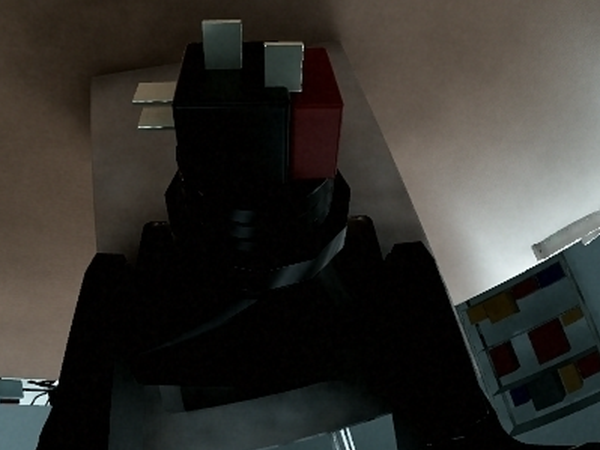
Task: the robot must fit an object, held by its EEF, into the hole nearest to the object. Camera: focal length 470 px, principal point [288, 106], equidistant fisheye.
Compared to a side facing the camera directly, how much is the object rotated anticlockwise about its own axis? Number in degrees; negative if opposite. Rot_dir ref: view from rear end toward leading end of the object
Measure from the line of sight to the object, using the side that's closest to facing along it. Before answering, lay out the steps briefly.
Across its leading end, its midline runs from [143, 312] to [378, 304]
Square to the camera, that would run from [143, 311] to [379, 305]
So it's rolled about 1° anticlockwise
=> 1
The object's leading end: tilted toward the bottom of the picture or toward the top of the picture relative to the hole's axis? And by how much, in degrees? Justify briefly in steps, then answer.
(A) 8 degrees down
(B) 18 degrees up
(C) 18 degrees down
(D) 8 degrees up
Leading end at [261, 312]
50 mm back along its center line: [256, 120]
If it were straight, that would be at [271, 218]
The difference has a component of 106.8 px toward the top of the picture
At about 6.9 px/mm, that's 106.8 / 6.9 = 15.5 mm
Its rear end leans asin(15.5 / 50) = 18° that way, so its leading end points toward the bottom of the picture
=> C
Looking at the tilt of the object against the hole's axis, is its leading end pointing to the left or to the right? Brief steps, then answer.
Leading end at [261, 312]
50 mm back along its center line: [256, 120]
If it were straight, that would be at [271, 218]
The difference has a component of 18.3 px to the left
At about 8.01 px/mm, that's 18.3 / 8.01 = 2.3 mm
Its rear end leans asin(2.3 / 50) = 3° that way, so its leading end points to the right
=> Right
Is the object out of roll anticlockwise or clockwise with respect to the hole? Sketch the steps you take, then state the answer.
Across its leading end, its midline runs from [143, 312] to [378, 304]
Matched to the hole, that would run from [143, 332] to [372, 286]
So it's rolled about 11° clockwise
=> Clockwise
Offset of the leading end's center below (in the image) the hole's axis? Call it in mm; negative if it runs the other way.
0.4
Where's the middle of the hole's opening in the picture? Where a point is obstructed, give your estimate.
[261, 319]
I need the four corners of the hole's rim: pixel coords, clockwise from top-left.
[139, 267], [344, 227], [390, 361], [165, 415]
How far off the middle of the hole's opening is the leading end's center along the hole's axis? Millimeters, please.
Unclear when looking along the axis: probably 2 to 14 mm. A look from the side would settle it.
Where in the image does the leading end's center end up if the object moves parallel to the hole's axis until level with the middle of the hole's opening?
[260, 320]
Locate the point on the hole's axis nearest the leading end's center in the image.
[261, 310]
